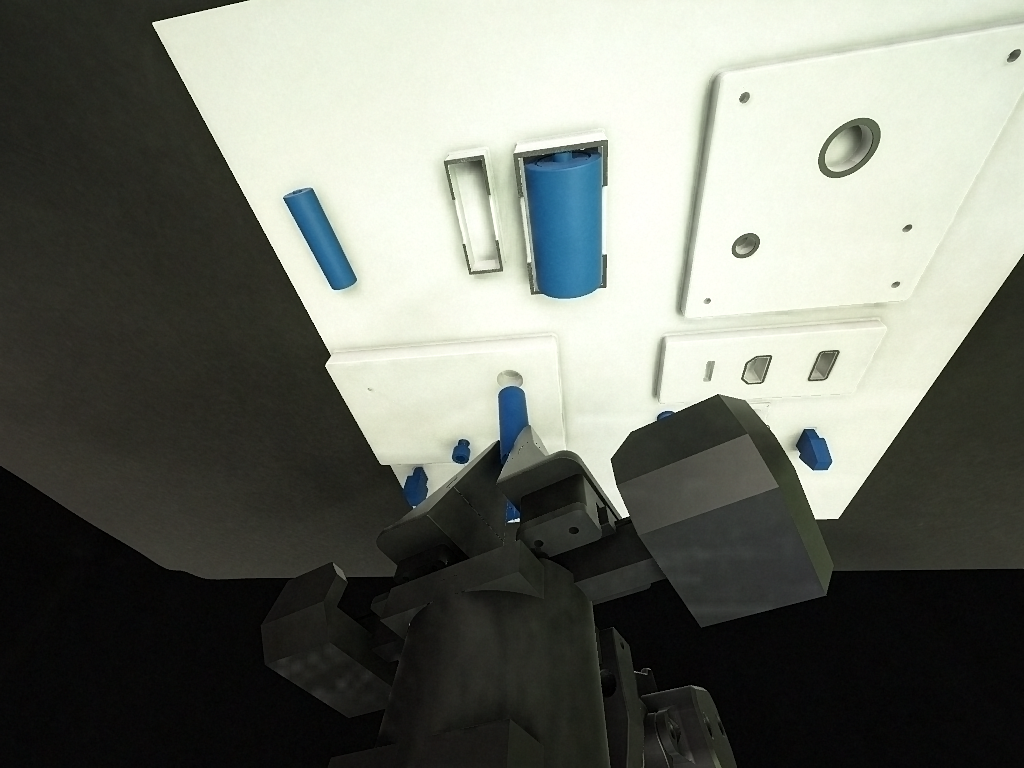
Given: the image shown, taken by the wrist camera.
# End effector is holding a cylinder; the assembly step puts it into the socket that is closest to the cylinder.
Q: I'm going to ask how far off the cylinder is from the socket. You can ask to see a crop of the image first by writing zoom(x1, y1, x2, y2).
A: zoom(440, 310, 580, 450)
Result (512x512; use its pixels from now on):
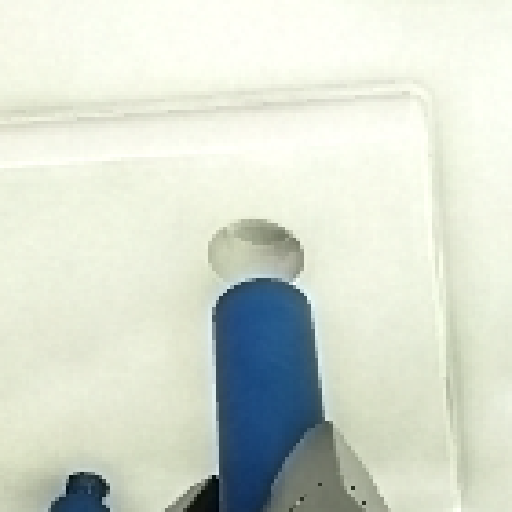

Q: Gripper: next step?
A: Tilt the cylinder's back end 7° to the left, pivoting on its leading end. Move the cylinder 2.2 mm to the left and 6.1 mm away from the viewer. Then guide it straight in.
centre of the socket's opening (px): (255, 257)
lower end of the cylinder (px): (262, 313)
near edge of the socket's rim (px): (259, 220)
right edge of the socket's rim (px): (303, 263)
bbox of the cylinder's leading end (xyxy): [212, 276, 311, 350]
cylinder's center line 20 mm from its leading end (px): (269, 401)

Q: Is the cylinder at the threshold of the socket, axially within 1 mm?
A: no
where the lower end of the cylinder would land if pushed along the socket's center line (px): (270, 232)
